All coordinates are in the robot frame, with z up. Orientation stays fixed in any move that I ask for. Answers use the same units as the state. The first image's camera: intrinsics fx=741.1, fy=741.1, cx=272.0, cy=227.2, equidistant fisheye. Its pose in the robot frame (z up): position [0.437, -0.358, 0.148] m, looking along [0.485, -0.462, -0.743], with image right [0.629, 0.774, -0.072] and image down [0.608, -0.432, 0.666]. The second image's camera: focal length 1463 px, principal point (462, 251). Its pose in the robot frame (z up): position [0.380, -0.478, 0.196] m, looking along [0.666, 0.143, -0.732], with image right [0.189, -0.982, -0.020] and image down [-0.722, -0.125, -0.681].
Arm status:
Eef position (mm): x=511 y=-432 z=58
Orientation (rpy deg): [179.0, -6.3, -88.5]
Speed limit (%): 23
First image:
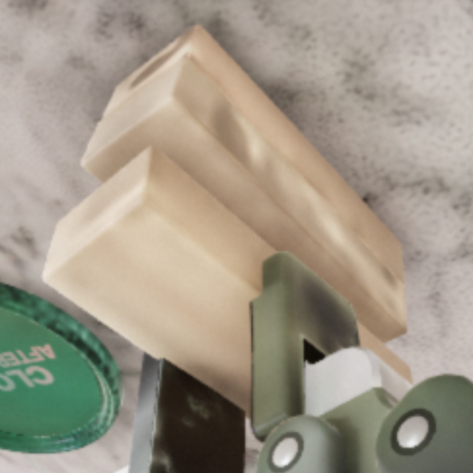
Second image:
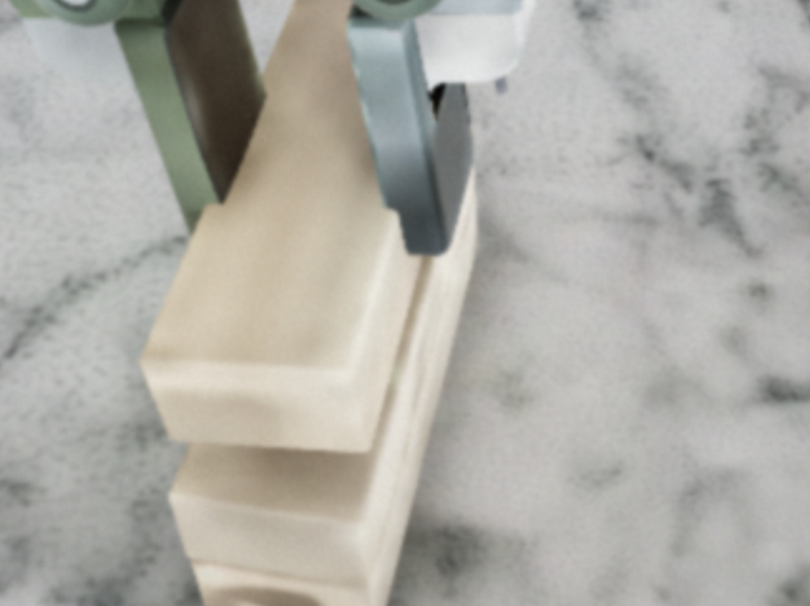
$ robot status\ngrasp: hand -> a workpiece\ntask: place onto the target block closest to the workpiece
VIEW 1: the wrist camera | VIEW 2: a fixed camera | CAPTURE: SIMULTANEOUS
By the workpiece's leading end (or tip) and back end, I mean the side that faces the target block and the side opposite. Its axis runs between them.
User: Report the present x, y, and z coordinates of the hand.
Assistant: x=511 y=-432 z=58
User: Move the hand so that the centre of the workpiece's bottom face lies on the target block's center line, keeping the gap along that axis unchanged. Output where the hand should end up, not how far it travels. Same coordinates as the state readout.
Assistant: x=510 y=-431 z=58
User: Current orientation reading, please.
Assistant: [179.0, -6.3, -88.5]
